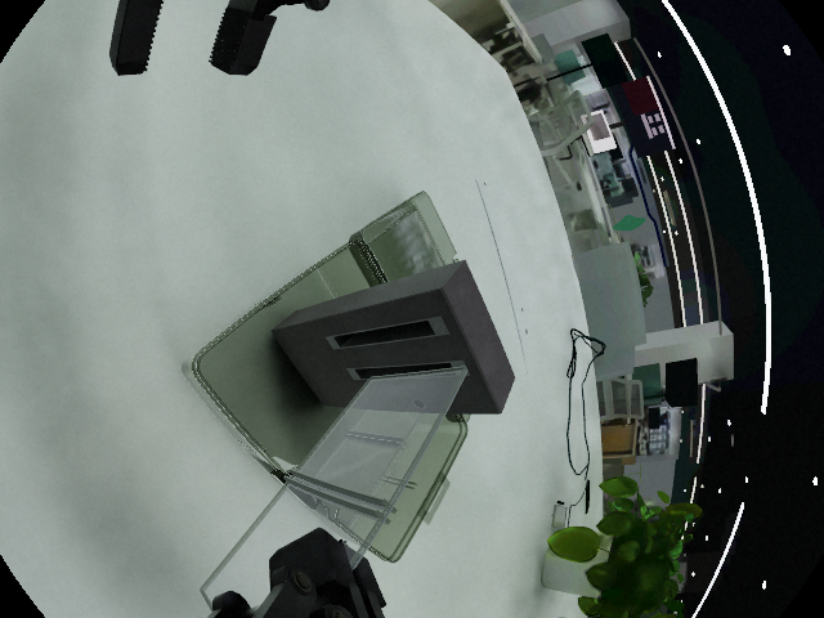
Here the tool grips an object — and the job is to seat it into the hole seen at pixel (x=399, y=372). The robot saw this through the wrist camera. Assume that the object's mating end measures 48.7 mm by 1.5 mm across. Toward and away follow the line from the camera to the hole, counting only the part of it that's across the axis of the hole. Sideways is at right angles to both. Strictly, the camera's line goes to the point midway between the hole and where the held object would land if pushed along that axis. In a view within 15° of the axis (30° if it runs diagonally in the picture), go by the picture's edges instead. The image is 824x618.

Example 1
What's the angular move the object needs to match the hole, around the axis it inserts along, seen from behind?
2.9 degrees clockwise
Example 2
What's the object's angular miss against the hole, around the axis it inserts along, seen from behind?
2.9 degrees counterclockwise
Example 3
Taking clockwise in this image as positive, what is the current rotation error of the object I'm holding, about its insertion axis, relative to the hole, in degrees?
-2.9°
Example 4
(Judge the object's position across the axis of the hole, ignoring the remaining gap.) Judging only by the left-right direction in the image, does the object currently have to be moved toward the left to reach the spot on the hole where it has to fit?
Yes
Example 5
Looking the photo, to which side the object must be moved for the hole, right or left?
Left
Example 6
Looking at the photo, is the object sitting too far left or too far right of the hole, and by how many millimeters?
Too far right, 4.9 mm
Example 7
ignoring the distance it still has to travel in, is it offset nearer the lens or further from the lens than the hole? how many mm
nearer the lens, 12.0 mm
